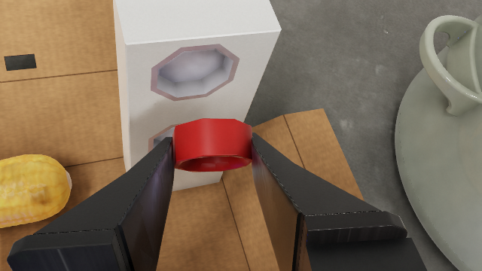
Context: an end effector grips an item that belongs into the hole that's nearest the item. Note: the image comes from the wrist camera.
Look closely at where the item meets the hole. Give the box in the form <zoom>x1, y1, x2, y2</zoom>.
<zoom>110, 0, 320, 210</zoom>
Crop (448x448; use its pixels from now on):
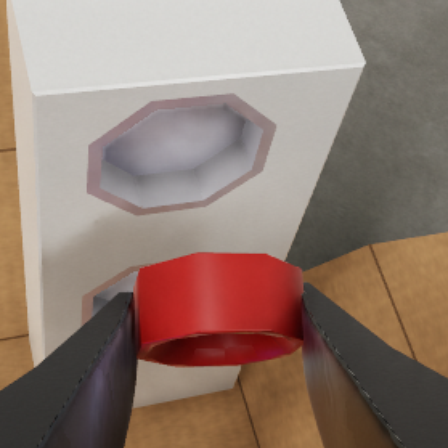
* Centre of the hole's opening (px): [181, 159]
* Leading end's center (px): [216, 277]
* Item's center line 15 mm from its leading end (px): [220, 350]
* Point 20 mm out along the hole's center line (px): [205, 238]
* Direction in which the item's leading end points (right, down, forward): [-0.07, -0.96, 0.27]

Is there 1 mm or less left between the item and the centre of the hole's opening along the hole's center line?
No
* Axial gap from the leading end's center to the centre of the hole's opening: 27.8 mm
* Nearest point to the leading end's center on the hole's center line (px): [214, 271]

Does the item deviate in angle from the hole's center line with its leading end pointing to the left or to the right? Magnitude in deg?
Right, 13 degrees

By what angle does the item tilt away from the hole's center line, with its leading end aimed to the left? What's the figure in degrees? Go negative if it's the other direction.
-13

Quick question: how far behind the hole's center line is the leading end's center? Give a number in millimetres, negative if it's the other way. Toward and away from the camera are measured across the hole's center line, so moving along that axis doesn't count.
2.7

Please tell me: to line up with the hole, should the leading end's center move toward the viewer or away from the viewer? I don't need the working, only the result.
Toward

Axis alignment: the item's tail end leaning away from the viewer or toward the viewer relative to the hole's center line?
Away

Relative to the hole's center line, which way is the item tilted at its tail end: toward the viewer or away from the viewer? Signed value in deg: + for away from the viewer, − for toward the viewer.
10
